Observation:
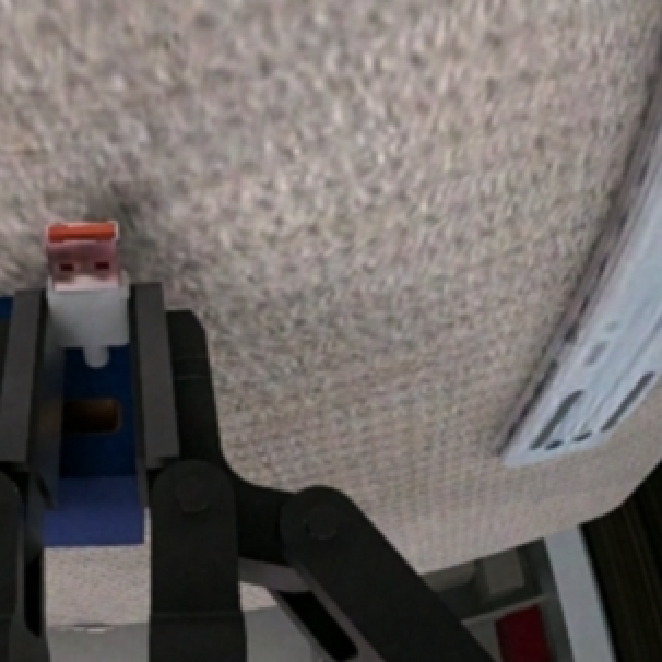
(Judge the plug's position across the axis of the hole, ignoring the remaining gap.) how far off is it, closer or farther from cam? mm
farther, 10 mm
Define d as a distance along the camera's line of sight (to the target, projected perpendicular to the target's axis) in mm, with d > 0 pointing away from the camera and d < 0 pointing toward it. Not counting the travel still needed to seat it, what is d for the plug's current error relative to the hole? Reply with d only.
10
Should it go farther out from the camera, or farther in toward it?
Farther in toward the camera, 10 mm.
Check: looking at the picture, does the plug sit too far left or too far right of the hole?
Too far right
